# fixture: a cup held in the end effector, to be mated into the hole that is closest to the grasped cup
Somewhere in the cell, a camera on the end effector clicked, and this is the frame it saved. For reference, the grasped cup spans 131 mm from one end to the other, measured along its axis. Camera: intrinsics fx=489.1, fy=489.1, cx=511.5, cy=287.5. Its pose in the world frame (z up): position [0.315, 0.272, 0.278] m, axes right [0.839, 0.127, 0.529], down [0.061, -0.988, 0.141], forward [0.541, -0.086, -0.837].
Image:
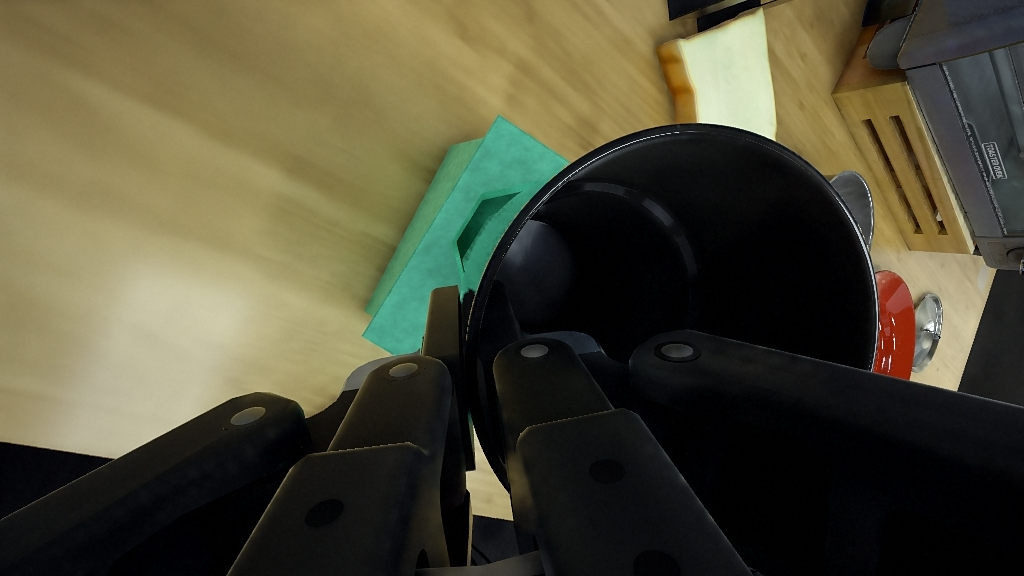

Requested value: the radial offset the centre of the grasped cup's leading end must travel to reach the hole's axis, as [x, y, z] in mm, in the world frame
[-0.5, 6.4, -0.3]

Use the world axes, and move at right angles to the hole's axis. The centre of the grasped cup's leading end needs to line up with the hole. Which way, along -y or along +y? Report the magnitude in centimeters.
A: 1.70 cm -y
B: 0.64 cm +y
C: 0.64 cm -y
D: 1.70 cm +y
B

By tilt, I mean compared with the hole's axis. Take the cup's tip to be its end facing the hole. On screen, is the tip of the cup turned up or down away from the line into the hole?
up

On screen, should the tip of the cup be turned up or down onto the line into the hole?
down

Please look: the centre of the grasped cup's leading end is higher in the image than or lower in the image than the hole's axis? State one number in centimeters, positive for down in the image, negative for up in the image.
+0.64

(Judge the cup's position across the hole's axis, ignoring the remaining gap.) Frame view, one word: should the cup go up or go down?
up

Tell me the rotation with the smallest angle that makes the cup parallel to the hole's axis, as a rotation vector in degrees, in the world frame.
[-2, -8, -1]

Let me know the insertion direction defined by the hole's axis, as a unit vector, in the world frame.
[0.48, 0.00, -0.88]

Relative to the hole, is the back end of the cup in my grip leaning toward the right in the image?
Yes
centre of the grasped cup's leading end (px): [524, 269]
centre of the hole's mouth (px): [524, 254]
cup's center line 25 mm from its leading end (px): [539, 276]
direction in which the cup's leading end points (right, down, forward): [-0.19, -0.15, 0.97]
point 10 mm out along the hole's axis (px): [526, 254]
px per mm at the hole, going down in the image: 2.3

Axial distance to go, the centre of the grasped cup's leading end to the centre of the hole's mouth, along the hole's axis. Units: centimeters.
Unclear when looking along the axis: roughly 0.00 to 0.90 cm. A side view would help.
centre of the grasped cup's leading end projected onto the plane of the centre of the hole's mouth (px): [523, 268]
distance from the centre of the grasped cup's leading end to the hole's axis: 0.64 cm
